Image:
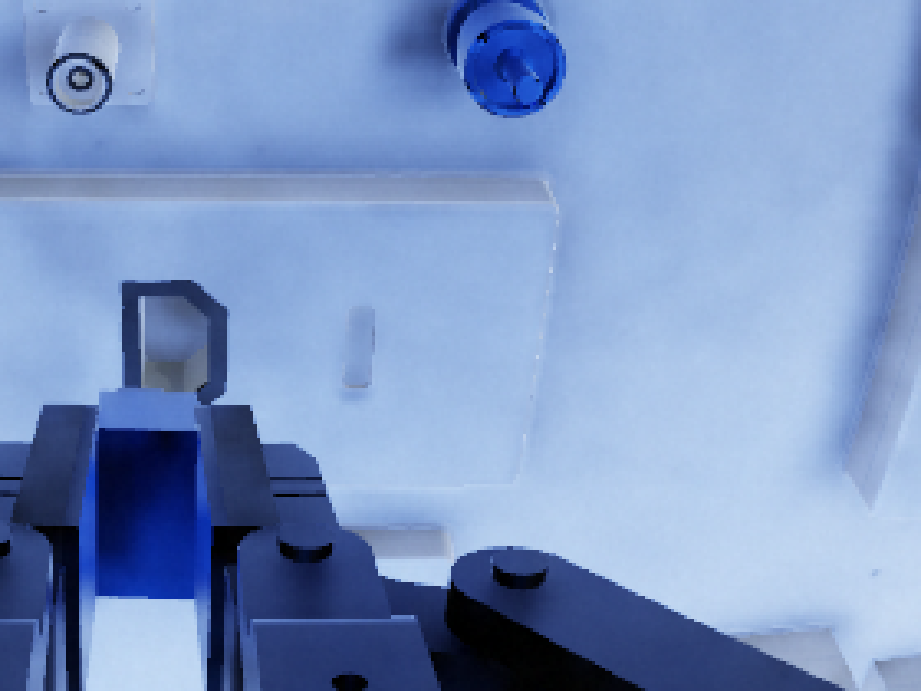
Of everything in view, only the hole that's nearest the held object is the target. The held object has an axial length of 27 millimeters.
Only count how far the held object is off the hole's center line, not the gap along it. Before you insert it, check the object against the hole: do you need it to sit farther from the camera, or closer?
Closer
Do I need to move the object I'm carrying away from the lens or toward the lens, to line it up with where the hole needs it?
I need to move it toward the lens.
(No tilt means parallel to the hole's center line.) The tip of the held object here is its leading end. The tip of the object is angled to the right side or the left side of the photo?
It is angled to the left side.
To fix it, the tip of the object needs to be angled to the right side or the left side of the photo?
It needs to be angled to the right side.
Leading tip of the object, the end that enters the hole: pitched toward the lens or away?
Away
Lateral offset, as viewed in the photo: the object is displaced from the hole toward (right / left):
Left
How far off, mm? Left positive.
3.0 mm
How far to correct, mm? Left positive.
-3.0 mm
